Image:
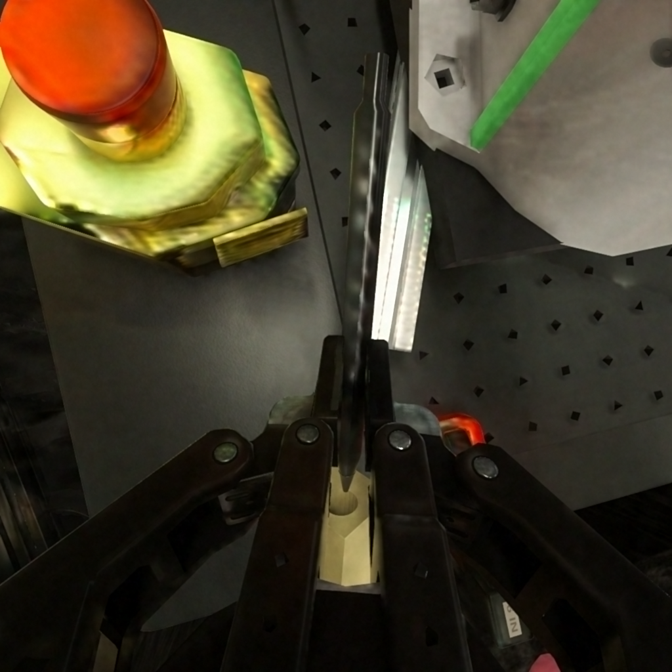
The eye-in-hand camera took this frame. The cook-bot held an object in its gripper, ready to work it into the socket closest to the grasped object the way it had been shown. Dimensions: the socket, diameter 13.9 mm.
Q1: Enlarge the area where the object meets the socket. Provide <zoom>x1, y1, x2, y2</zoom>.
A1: <zoom>280, 400, 420, 540</zoom>
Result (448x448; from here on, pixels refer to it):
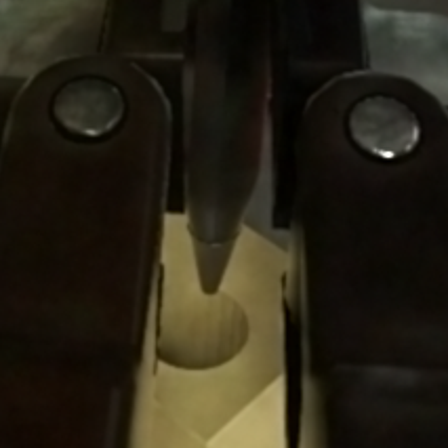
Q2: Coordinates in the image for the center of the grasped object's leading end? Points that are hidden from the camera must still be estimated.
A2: (209, 288)
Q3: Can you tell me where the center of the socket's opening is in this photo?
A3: (192, 324)
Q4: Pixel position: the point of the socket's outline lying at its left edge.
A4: (135, 319)
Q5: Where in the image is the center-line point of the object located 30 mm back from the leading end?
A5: (224, 86)
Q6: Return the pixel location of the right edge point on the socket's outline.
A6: (249, 329)
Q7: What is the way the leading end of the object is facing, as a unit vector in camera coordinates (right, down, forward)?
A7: [-0.05, 0.92, 0.39]
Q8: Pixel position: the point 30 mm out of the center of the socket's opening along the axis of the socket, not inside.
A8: (206, 122)
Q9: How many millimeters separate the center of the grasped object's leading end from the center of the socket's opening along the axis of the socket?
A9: 3 mm
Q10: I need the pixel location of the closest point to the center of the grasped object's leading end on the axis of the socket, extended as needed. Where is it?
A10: (193, 306)
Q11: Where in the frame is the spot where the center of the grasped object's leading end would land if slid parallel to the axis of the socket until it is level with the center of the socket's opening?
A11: (208, 306)
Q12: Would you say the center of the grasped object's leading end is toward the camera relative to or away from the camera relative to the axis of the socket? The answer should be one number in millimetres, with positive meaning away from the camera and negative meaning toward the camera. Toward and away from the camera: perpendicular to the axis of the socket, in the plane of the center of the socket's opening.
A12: 3
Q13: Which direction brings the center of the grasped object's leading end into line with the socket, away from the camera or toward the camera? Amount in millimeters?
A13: toward, 3 mm
